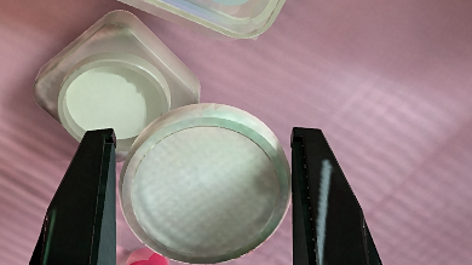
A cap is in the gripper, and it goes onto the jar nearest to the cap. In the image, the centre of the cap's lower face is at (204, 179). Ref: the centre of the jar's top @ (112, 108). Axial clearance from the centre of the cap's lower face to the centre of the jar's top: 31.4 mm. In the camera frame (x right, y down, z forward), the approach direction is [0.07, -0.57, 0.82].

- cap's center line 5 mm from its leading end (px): (204, 190)
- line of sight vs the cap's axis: 21.9 deg
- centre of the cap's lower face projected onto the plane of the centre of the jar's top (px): (205, 94)

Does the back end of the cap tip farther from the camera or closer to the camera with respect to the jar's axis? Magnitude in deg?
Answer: closer, 15.5 deg

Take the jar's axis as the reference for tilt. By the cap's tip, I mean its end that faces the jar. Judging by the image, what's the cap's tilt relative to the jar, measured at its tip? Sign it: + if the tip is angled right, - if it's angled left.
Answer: 1.7°

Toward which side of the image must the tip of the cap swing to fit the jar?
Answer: Left

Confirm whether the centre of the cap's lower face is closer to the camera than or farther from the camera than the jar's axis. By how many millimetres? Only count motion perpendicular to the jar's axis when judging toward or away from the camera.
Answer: closer, 6.3 mm
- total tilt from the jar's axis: 15.6 deg
